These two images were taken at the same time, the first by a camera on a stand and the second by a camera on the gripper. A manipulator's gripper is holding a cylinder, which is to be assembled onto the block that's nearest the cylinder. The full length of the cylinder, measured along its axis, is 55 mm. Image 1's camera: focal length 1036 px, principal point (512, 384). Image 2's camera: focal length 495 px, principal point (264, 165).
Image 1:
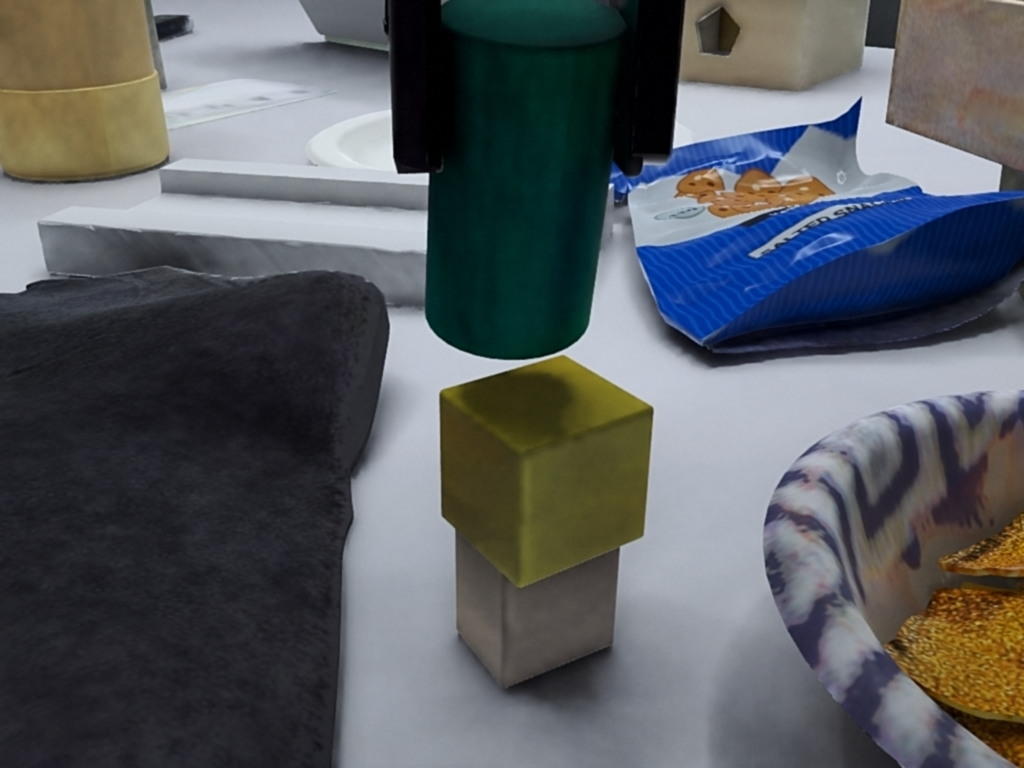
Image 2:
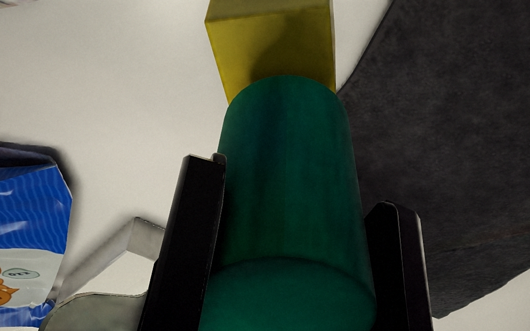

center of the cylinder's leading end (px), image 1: (507, 316)
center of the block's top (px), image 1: (544, 397)
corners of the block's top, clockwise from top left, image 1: (437, 387), (565, 352), (657, 407), (519, 451)
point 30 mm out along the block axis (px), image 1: (544, 242)
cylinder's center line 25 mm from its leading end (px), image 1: (515, 192)
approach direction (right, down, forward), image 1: [0.01, 0.90, 0.43]
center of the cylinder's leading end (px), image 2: (285, 127)
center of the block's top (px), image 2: (274, 63)
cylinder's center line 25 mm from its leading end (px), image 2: (284, 196)
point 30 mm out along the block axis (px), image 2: (269, 153)
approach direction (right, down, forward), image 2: [0.05, -0.77, 0.64]
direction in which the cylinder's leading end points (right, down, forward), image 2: [0.04, -0.63, 0.77]
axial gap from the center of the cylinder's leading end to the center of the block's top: 14 mm
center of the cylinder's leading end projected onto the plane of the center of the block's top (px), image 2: (286, 90)
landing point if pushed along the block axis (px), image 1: (508, 382)

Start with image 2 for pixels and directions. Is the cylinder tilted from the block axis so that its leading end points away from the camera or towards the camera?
away

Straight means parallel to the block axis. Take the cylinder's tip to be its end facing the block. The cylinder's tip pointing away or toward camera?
away

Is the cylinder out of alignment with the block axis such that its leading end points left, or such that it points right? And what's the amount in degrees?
0°

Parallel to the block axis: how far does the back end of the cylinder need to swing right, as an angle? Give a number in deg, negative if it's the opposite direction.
0

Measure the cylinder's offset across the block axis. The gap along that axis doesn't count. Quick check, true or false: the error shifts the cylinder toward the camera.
False

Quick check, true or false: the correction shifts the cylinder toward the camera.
True
